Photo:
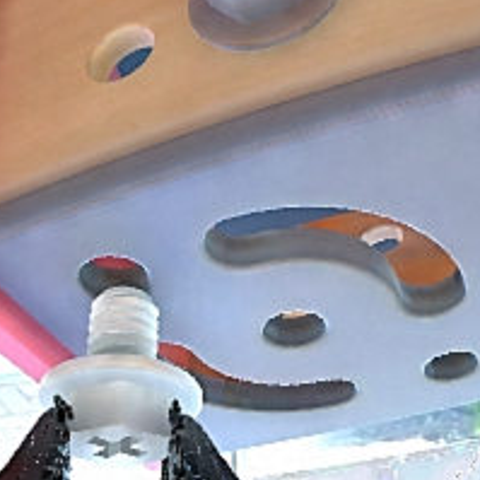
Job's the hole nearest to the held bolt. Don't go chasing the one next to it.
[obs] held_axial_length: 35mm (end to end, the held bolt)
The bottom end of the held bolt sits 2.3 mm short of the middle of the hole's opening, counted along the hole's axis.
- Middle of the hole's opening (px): [113, 279]
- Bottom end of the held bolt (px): [123, 302]
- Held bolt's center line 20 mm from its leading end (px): [119, 381]
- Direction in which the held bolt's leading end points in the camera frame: [0.01, -0.86, 0.51]
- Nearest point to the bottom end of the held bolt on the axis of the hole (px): [112, 287]
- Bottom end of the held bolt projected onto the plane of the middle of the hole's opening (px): [123, 294]
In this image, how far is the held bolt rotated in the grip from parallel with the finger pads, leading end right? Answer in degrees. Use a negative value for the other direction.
0.1
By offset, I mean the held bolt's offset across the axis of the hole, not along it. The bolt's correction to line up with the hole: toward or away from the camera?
Toward
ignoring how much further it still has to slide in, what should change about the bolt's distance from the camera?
make it closer
